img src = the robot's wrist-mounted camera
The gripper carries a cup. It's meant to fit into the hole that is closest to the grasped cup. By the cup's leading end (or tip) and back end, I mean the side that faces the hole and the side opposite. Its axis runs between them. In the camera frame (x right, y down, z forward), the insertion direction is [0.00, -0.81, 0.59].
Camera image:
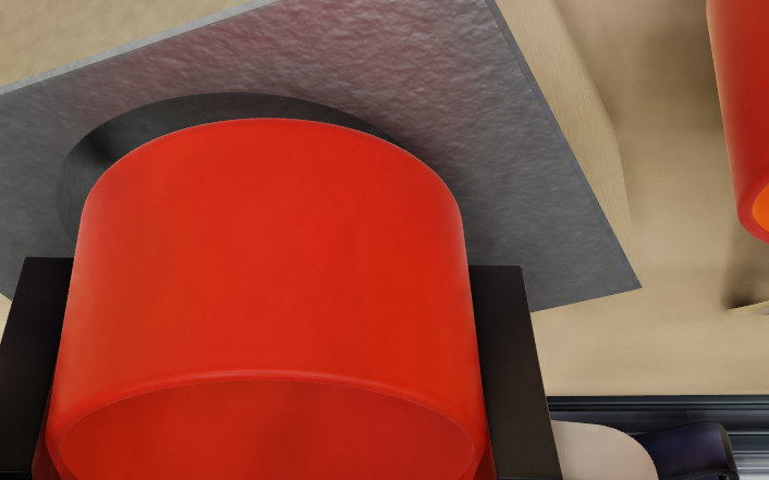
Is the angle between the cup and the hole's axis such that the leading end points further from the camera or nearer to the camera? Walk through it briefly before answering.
Leading end at (273, 218)
30 mm back along its center line: (268, 426)
If it were straight, that would be at (265, 422)
The difference has a component of 4.7 px further from the camera
At about 3.5 px/mm, that's 4.7 / 3.5 = 1.3 mm
Its back end leans asin(1.3 / 30) = 2° that way, so its leading end points nearer to the camera
=> nearer
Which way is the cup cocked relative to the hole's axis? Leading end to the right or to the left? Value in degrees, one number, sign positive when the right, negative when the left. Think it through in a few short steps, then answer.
Leading end at (273, 218)
30 mm back along its center line: (268, 426)
If it were straight, that would be at (265, 422)
The difference has a component of 3.8 px to the right
At about 8.21 px/mm, that's 3.8 / 8.21 = 0.5 mm
Its back end leans asin(0.5 / 30) = 1° that way, so its leading end points to the left
=> -1
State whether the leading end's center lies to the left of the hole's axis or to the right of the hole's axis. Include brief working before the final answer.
Leading end at (273, 218), hole at (245, 214)
Gap along the axis ≈ 3.6 mm
Pushed straight in, it lands at (273, 196)
Its miss has a component of 27.2 px to the right
Scale that way ≈ 7.2 px/mm
Offset = 27.2 / 7.2 = 3.8 mm
=> right
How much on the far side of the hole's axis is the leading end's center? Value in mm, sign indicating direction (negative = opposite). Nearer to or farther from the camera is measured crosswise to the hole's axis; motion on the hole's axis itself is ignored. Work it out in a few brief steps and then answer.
Leading end at (273, 218), hole at (245, 214)
Gap along the axis ≈ 3.6 mm
Pushed straight in, it lands at (273, 196)
Its miss has a component of 18.7 px nearer to the camera
Scale that way ≈ 4.11 px/mm
Offset = 18.7 / 4.11 = 4.5 mm
=> -4.5
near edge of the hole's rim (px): (249, 92)
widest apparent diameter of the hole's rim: 380 px
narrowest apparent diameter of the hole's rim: 216 px
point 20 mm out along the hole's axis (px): (238, 340)
